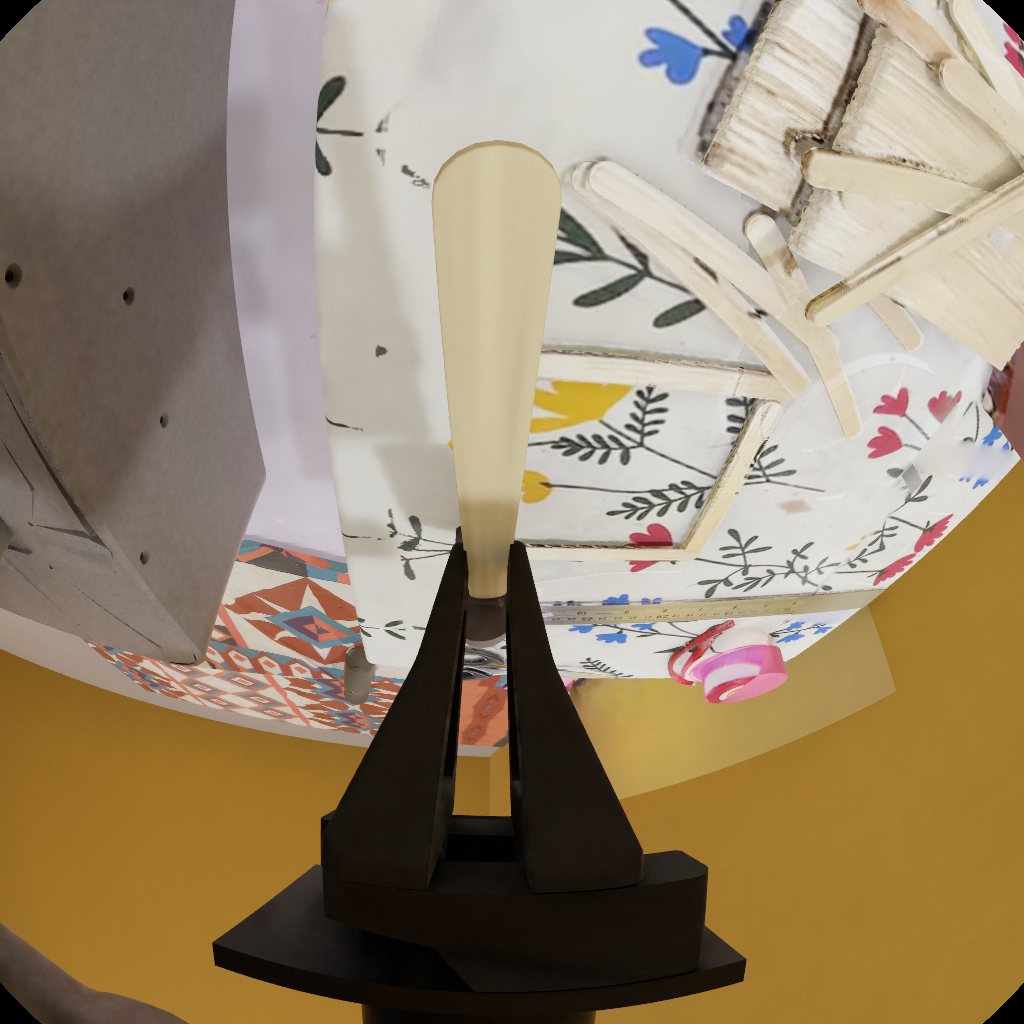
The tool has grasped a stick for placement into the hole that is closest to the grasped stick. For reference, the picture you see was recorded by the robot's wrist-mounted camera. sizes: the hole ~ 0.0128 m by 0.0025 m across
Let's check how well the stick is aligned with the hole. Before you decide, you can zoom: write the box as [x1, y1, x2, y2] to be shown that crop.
[440, 530, 550, 640]
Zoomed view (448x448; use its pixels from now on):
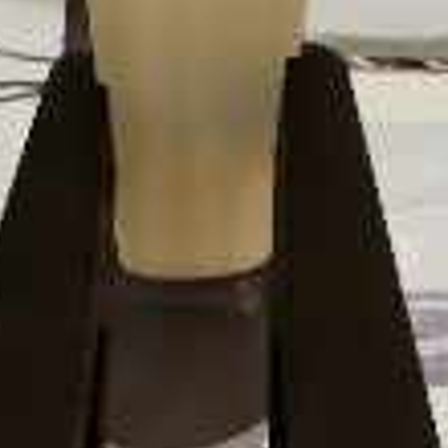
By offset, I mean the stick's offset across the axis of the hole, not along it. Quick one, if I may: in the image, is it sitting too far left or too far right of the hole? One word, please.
right
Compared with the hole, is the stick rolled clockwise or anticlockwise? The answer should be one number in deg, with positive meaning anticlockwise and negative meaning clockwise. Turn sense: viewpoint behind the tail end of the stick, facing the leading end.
7
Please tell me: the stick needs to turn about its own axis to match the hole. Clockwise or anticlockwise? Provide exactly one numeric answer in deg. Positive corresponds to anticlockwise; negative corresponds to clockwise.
-7
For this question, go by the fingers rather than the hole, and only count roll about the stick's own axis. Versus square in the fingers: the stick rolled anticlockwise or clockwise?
Anticlockwise
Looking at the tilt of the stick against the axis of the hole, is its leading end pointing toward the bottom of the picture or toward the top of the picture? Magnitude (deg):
7° down
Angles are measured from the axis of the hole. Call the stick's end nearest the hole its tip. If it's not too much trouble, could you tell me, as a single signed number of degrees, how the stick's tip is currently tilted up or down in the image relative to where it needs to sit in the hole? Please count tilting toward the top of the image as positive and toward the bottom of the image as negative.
-7°
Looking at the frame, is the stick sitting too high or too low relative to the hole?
Too high
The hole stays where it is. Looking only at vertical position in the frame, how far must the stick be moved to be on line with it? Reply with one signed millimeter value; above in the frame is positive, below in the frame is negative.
-2 mm
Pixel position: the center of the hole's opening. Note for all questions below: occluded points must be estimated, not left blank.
[164, 289]
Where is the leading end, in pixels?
[194, 268]
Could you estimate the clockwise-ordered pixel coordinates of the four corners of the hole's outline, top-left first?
[87, 270], [242, 278], [241, 308], [85, 300]
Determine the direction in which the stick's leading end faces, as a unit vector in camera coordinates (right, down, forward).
[-0.05, 0.43, 0.90]
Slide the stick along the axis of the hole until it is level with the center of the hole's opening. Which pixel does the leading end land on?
[194, 271]
